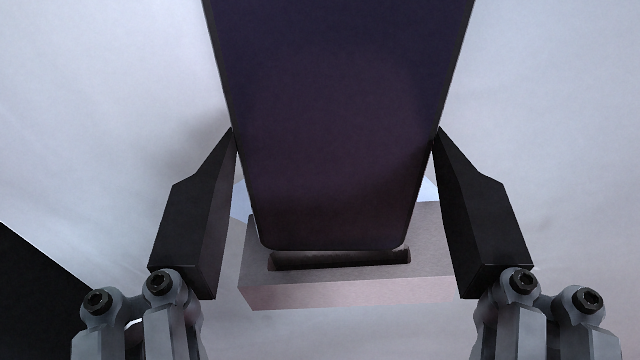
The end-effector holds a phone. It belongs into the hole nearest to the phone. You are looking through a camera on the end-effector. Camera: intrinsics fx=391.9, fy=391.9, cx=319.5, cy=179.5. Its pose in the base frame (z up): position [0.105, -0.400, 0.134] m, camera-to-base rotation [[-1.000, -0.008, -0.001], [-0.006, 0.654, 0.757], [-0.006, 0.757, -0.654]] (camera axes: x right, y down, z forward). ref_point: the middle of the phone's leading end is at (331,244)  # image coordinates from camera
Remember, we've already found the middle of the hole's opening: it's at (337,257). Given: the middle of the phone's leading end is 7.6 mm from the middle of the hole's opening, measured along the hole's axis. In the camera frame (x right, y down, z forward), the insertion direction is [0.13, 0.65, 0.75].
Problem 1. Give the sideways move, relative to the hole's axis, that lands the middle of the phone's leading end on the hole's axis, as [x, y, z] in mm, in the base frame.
[-2.2, -0.3, 3.0]
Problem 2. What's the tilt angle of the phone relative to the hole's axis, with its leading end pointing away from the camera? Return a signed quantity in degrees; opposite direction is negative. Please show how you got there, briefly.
Leading end at (331,244)
50 mm back along its center line: (333,180)
If it were straight, that would be at (317,180)
The difference has a component of 3.0 px toward the camera
At about 1.87 px/mm, that's 3.0 / 1.87 = 1.6 mm
Its back end leans asin(1.6 / 50) = 2° that way, so its leading end points away from the camera
Answer: 2
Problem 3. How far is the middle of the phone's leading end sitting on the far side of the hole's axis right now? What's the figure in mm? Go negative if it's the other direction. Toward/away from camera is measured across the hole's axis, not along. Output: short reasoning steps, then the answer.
Leading end at (331,244), hole at (337,257)
Gap along the axis ≈ 7.6 mm
Pushed straight in, it lands at (333,252)
Its miss has a component of 5.6 px away from the camera
Scale that way ≈ 1.72 px/mm
Offset = 5.6 / 1.72 = 3.3 mm
Answer: 3.3
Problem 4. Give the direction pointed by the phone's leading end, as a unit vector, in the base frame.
[-0.02, 1.00, -0.01]
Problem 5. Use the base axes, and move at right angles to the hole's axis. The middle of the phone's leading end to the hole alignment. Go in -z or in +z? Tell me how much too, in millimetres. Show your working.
Move right ≈ 1.7 mm, along [-0.98, -0.14, -0.16]
Move away from the camera ≈ -3.3 mm, along [0.16, 0.02, -0.99]
z: 1.7 × -0.16 + -3.3 × -0.99 = 3.0 mm
Answer: +z, 3.0 mm
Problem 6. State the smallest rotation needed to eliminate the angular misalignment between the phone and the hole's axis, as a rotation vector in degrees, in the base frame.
[1, 0, 7]
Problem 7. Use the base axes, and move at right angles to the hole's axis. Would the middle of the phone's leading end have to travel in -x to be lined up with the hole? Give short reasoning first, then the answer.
Move right ≈ 1.7 mm, along [-0.98, -0.14, -0.16]
Move away from the camera ≈ -3.3 mm, along [0.16, 0.02, -0.99]
x: 1.7 × -0.98 + -3.3 × 0.16 = -2.2 mm
Answer: Yes
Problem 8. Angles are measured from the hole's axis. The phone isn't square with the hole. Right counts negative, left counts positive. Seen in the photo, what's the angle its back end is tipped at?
-7°
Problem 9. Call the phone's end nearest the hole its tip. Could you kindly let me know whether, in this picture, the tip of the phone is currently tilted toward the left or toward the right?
The tip is tilted toward the left.
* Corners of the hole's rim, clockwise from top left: (268,251), (408,243), (412,263), (266,271)
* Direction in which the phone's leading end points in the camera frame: [0.01, 0.64, 0.76]
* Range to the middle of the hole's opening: 20.3 cm
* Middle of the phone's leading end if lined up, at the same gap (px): (336,249)
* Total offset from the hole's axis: 3.7 mm
